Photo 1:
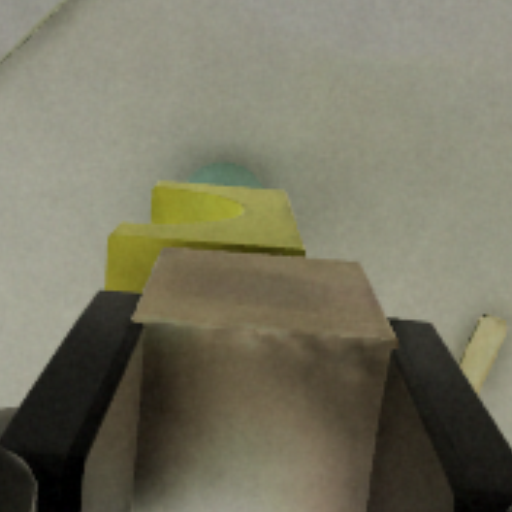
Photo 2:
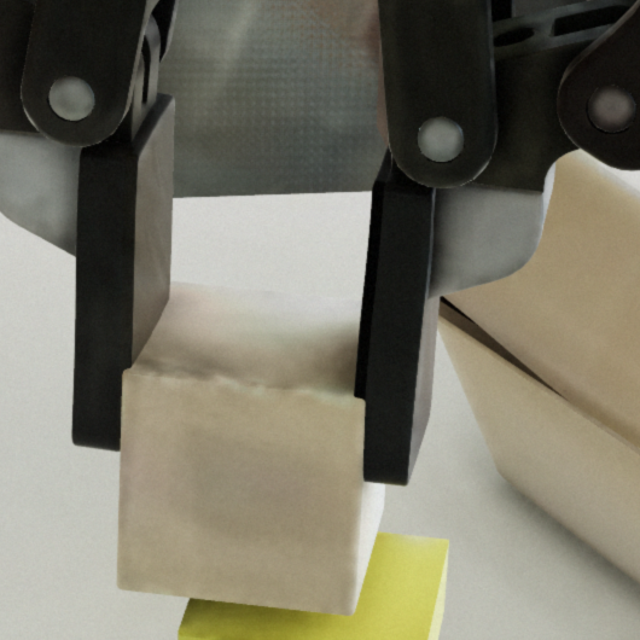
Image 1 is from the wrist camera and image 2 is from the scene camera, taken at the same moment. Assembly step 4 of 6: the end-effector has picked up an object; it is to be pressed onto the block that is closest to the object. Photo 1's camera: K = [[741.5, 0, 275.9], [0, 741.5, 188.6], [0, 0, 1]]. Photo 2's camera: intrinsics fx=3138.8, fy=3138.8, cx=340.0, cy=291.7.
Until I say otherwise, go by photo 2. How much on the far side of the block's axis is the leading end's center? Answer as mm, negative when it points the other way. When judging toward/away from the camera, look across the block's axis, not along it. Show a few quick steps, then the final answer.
Photo 2: leading end at [253, 550], block at [317, 584]
Photo 1: leading end at [253, 346], block at [200, 336]
Let g be the gap along the axis, d the offset away from photo 2's camera, and s the offset to the right in photo 2
s ≈ -7.9 mm
In photo 2 it looks 3.7 mm out along the axis: 0.85 g + 0.52 d + 0.01 s = 3.7
In photo 1 it looks 0.0 mm out along the axis: 0.34 g + 0.91 d + 0.23 s = 0.0
Solving: g = 4.2 mm, d = 0.4 mm
=> 0.4
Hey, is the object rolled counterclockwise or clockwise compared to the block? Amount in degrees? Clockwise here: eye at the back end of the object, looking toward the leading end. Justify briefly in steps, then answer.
Across its leading end, its midline runs from [138, 537] to [369, 563]
Matched to the block, that would run from [138, 537] to [369, 563]
So it's rolled about 0°
=> 0°
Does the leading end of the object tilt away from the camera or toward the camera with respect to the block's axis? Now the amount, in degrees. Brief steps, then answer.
If it were straight, the object would be seen about 59° from end-on
It's seen about 62° from end-on
Its back end leans 62 - 59 = 3° away from the camera, so its leading end points toward the camera
=> toward, 3°
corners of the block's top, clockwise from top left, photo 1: [106, 233], [307, 248], [290, 435], [96, 423]
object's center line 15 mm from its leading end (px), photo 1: [254, 395]
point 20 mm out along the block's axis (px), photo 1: [189, 392]
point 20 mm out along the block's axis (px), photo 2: [325, 439]
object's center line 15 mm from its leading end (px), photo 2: [258, 438]
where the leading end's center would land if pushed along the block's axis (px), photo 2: [252, 579]
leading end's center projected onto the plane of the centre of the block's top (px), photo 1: [253, 337]
